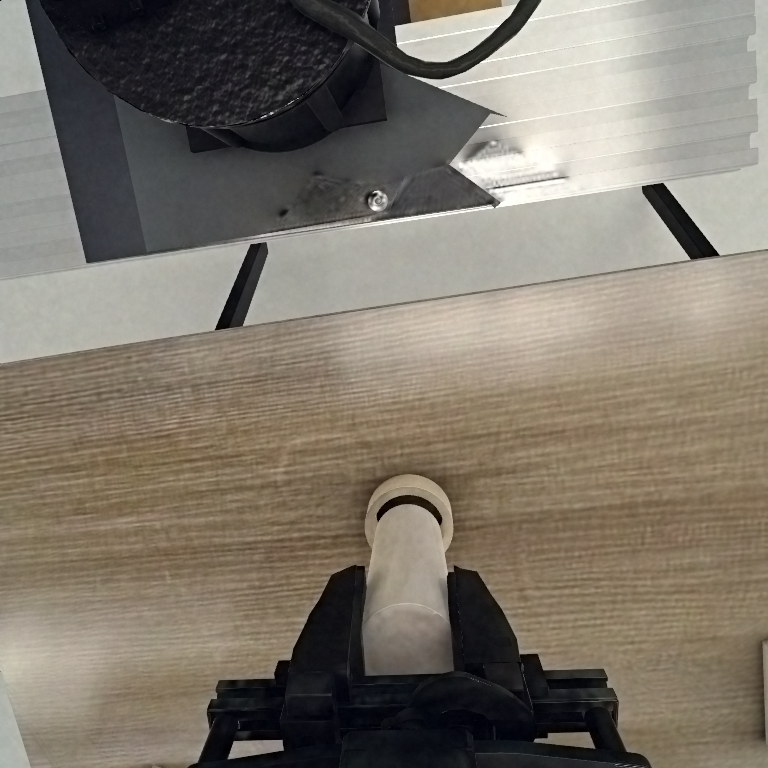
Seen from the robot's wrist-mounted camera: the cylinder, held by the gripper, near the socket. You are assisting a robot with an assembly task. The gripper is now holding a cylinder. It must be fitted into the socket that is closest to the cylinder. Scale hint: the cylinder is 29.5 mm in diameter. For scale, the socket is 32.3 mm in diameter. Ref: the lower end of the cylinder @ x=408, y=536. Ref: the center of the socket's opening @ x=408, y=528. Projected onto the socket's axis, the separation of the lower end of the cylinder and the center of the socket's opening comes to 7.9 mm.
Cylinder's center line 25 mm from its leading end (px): x=408, y=558
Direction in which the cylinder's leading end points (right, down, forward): [0.05, -0.08, 1.00]
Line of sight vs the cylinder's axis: 20°
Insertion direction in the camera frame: [0.06, -0.19, 0.98]
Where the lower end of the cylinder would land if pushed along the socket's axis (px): x=408, y=528

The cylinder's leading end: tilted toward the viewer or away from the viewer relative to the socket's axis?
Away

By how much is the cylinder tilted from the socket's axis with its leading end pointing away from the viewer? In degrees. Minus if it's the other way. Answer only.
7

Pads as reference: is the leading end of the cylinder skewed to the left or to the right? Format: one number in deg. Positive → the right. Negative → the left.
0

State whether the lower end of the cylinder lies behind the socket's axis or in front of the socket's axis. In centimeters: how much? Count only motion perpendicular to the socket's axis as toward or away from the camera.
0.0 cm

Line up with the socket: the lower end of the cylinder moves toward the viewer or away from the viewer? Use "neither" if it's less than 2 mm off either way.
neither
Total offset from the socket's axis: 0.0 cm
